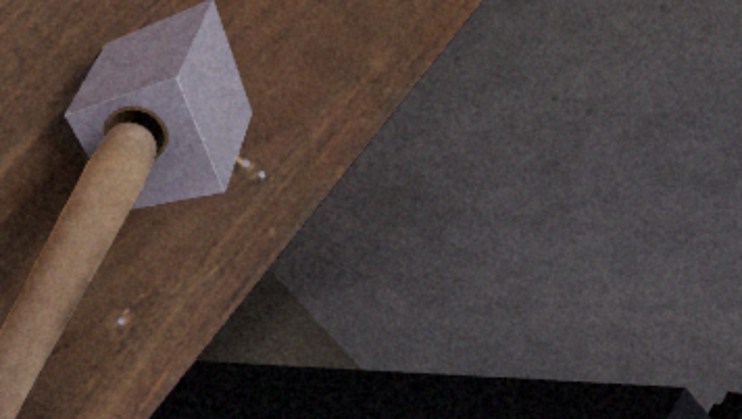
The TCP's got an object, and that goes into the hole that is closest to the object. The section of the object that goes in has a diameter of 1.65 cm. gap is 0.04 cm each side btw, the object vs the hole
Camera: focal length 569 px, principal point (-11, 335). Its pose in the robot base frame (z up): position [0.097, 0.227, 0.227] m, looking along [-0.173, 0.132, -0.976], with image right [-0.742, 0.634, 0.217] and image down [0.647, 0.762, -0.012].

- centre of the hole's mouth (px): (135, 135)
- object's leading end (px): (133, 140)
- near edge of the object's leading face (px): (142, 121)
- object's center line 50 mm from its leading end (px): (67, 263)
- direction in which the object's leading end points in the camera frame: [0.45, -0.77, 0.46]
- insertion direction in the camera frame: [0.42, -0.79, 0.45]
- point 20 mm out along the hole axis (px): (114, 179)
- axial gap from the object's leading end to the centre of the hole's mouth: 7 mm
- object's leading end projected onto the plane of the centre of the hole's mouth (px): (141, 124)
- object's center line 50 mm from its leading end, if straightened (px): (73, 266)

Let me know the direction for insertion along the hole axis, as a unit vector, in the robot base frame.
[-0.90, -0.28, -0.34]

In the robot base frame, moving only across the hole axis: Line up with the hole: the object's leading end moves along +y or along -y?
+y

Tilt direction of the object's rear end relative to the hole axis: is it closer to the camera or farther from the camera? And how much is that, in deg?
0°

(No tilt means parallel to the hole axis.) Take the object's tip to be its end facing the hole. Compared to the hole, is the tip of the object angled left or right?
Right.

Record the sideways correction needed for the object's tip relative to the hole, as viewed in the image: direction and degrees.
Left, 2°

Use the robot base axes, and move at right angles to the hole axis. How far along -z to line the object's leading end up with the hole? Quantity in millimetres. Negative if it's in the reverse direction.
4

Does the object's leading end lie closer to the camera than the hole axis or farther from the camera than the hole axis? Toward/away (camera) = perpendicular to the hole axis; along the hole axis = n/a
closer

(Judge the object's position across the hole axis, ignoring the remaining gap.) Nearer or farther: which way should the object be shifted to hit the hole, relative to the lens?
Farther

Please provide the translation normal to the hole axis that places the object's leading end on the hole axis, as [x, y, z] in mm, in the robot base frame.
[1.1, 1.4, -4.1]

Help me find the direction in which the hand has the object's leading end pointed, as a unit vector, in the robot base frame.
[-0.91, -0.24, -0.34]
